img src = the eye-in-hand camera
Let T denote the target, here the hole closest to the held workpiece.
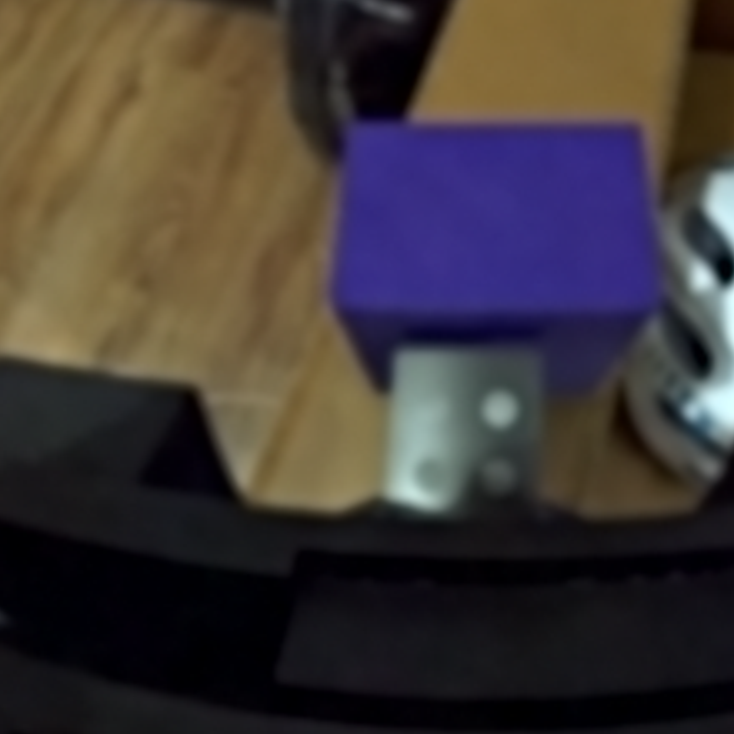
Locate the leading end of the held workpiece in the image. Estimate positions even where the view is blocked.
(468, 352)
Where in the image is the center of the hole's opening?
(472, 332)
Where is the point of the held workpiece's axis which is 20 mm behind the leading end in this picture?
(465, 439)
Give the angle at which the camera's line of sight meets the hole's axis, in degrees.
73.5
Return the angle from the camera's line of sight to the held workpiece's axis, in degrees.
74.7
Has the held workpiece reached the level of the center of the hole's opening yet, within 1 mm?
No
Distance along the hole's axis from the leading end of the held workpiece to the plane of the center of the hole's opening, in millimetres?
5.8 mm
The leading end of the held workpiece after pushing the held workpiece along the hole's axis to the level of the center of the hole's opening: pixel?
(469, 327)
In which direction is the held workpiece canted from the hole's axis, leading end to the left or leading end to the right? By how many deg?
0.2° right
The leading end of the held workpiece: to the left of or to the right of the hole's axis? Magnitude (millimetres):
0.8 mm left
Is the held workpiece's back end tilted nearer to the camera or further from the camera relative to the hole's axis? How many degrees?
0.3° nearer
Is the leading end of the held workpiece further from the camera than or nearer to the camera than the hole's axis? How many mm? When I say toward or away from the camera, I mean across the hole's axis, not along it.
Hard to tell from this view: probably between 6.0 mm nearer and 6.0 mm further. A closer look or another angle would help.
